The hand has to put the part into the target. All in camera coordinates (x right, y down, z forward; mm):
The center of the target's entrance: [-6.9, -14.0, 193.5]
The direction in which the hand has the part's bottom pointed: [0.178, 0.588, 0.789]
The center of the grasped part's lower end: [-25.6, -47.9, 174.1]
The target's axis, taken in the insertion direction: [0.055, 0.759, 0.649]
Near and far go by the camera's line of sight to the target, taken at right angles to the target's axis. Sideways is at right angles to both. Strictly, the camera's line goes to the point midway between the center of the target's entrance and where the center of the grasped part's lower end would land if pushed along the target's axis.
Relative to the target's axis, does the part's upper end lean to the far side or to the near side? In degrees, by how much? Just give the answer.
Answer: 11.6° to the near side
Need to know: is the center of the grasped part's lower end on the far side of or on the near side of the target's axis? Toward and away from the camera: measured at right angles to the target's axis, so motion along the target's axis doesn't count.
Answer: far side
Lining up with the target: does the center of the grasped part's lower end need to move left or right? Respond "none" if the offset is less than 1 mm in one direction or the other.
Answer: right
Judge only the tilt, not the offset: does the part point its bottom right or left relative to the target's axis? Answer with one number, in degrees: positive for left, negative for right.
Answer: -8.8
